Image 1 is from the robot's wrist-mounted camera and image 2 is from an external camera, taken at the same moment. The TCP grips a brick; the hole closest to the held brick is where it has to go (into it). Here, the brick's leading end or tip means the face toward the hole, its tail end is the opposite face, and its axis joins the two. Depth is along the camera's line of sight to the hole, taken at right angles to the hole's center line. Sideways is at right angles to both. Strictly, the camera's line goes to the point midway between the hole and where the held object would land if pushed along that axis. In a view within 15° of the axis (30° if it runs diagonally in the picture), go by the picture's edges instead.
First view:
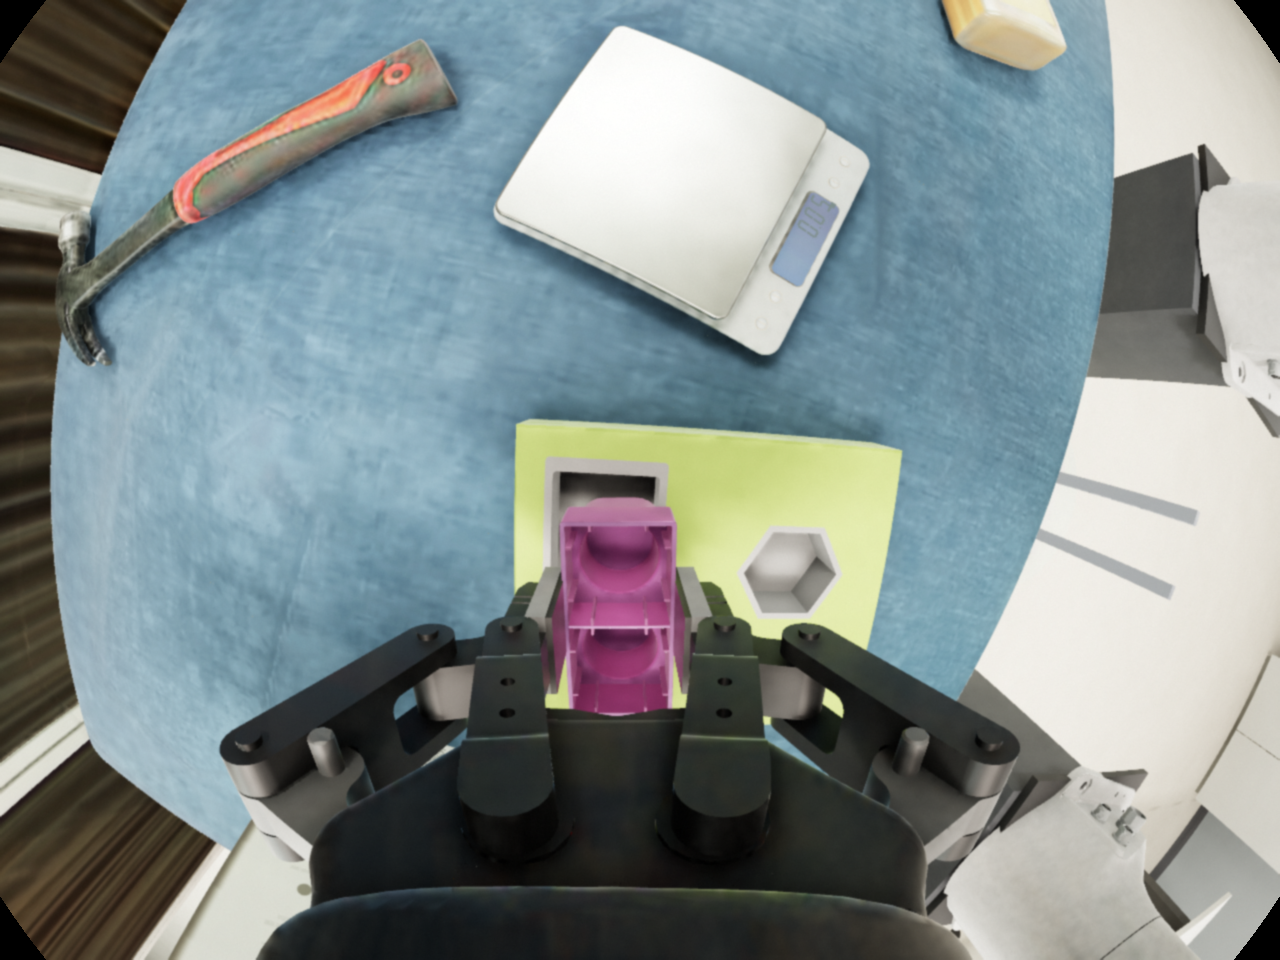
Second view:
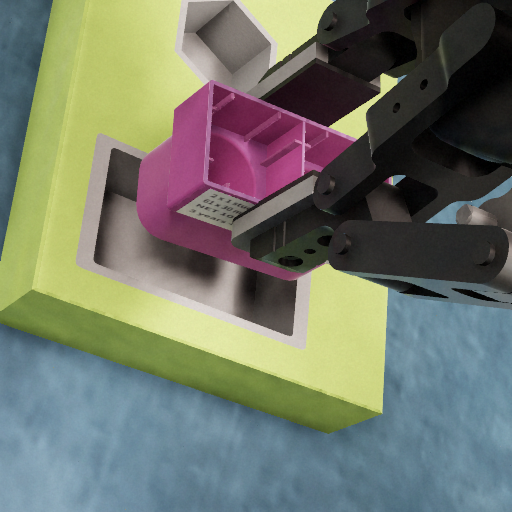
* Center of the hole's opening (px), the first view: x=601, y=567
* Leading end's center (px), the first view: x=620, y=580
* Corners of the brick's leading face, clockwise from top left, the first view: x=578, y=497, x=661, y=497, x=659, y=653, x=583, y=654
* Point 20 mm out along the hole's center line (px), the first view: x=599, y=587
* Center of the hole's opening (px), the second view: x=204, y=244
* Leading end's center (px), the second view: x=225, y=217
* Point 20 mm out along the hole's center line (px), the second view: x=243, y=219
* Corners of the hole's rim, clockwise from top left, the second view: x=111, y=146, x=301, y=227, x=292, y=337, x=92, y=262
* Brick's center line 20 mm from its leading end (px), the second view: x=265, y=191
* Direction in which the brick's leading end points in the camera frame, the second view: [-0.57, 0.33, 0.75]
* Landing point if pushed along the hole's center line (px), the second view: x=212, y=225
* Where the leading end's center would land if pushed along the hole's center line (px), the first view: x=620, y=573

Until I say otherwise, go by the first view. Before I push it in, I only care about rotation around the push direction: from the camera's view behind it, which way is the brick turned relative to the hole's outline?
Counterclockwise

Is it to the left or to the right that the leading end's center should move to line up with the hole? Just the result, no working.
Left

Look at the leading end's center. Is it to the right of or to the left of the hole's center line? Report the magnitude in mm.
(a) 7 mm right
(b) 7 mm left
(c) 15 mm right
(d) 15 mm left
a

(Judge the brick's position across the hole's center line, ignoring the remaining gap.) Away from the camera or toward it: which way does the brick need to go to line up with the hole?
toward

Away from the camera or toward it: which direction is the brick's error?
Away from the camera.
